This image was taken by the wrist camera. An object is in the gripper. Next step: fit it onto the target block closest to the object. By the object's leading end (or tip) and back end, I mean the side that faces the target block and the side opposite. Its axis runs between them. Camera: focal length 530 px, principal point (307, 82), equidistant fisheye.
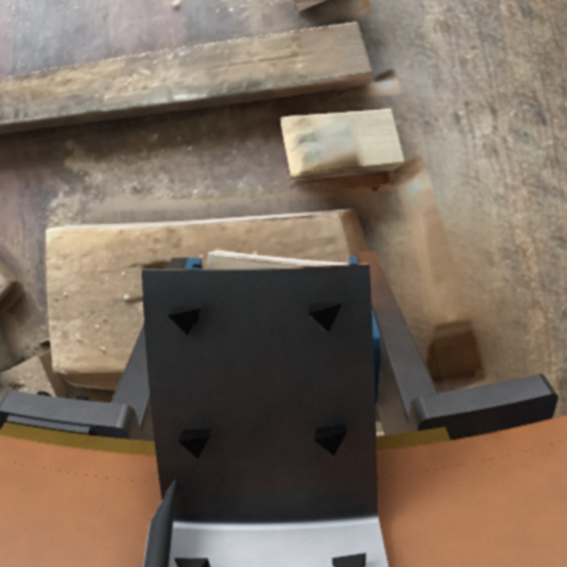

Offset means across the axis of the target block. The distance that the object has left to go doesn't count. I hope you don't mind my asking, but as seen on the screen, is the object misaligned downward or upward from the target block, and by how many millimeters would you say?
Upward, 5.4 mm
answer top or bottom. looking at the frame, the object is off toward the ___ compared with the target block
top
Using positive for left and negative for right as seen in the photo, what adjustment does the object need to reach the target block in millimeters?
+28.5 mm
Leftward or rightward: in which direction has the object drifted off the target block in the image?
Rightward
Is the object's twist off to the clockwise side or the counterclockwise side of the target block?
clockwise
